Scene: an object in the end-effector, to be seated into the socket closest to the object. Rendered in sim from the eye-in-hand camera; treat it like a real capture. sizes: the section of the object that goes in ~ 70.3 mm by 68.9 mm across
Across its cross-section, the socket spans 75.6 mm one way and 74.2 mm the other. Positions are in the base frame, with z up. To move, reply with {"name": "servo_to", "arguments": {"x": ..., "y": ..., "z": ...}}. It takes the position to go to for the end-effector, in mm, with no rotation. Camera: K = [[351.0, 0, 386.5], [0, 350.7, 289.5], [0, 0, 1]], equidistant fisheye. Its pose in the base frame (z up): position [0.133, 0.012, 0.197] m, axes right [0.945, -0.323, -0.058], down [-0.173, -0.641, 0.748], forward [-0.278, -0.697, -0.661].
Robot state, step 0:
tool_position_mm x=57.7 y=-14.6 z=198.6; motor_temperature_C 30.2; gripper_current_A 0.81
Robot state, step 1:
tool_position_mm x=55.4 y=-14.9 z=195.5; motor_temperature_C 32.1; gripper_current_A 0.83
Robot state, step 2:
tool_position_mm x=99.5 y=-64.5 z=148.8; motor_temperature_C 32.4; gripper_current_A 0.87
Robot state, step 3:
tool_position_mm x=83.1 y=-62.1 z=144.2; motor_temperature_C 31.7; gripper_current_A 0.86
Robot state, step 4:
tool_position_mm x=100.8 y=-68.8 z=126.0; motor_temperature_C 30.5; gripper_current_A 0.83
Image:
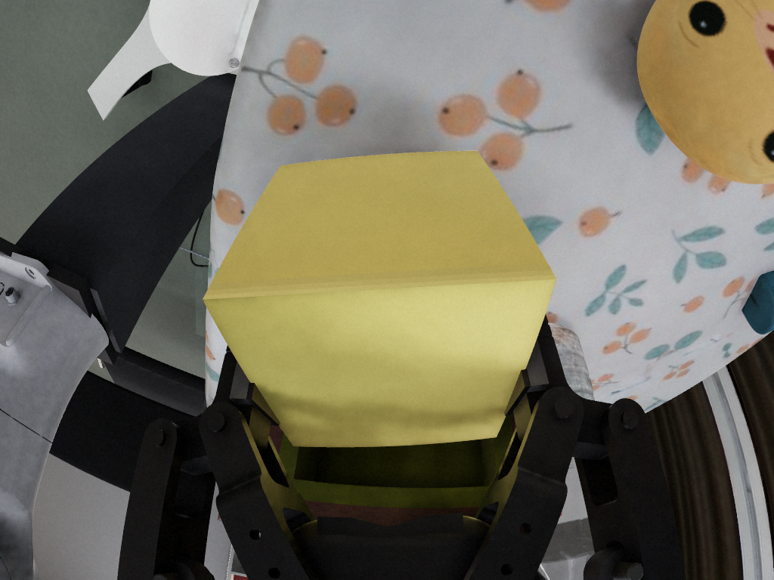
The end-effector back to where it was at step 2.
{"name": "servo_to", "arguments": {"x": 99.5, "y": -64.5, "z": 148.8}}

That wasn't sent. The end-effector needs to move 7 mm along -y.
{"name": "servo_to", "arguments": {"x": 100.8, "y": -75.8, "z": 126.0}}

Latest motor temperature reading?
30.5 C
